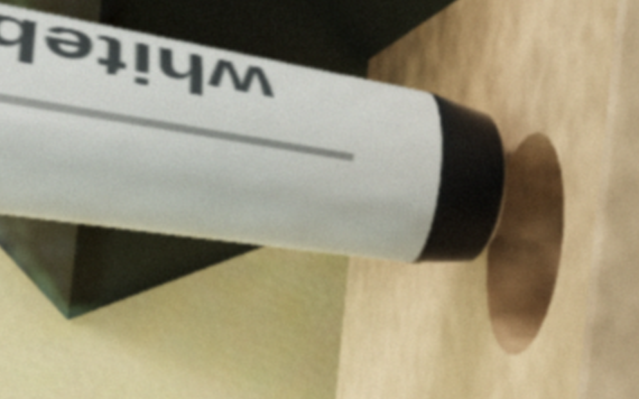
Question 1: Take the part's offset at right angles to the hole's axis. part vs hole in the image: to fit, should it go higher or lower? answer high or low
low
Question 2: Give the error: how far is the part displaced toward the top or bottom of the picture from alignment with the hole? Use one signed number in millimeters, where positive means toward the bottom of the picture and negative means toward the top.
-5 mm
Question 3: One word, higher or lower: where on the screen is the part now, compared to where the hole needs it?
higher
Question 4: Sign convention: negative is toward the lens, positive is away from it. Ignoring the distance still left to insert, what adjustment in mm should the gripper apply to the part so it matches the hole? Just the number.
-9
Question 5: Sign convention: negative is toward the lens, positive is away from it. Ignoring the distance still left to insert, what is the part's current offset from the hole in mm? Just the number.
9
